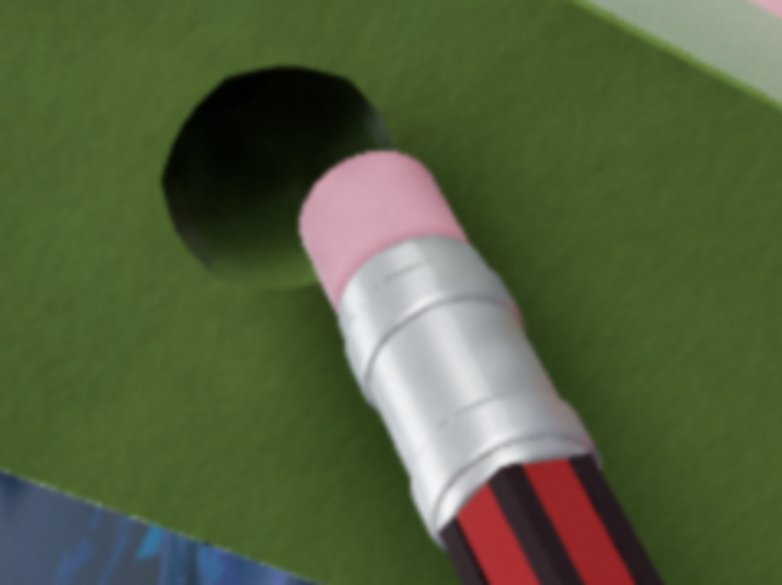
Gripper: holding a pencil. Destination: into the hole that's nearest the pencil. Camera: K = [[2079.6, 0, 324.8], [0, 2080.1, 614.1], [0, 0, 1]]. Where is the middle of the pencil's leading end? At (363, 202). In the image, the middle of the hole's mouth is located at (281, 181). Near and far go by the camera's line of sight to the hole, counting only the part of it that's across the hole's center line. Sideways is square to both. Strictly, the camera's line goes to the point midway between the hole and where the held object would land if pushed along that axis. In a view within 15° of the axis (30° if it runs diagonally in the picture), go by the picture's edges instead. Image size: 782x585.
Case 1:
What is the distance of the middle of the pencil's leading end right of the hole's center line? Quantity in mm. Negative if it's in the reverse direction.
3.0

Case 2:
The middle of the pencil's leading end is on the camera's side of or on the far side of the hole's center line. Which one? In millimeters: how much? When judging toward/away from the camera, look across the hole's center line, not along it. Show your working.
Leading end at (363, 202), hole at (281, 181)
Gap along the axis ≈ 1.0 mm
Pushed straight in, it lands at (358, 194)
Its miss has a component of 50.1 px away from the camera
Scale that way ≈ 18.5 px/mm
Offset = 50.1 / 18.5 = 2.7 mm
Answer: Far side, 2.7 mm

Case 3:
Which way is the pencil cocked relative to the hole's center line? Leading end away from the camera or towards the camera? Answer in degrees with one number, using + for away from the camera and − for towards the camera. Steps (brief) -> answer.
If it were straight, the pencil would be seen about 25° from end-on
It's seen about 44° from end-on
Its rear end leans 44 - 25 = 19° away from the camera, so its leading end points towards the camera
Answer: -19

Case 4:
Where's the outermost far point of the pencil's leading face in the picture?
(387, 246)

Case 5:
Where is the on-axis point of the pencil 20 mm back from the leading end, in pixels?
(509, 485)

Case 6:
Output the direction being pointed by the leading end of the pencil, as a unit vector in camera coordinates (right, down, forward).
[-0.31, -0.74, 0.59]

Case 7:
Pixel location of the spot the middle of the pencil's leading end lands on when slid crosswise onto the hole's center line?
(285, 188)
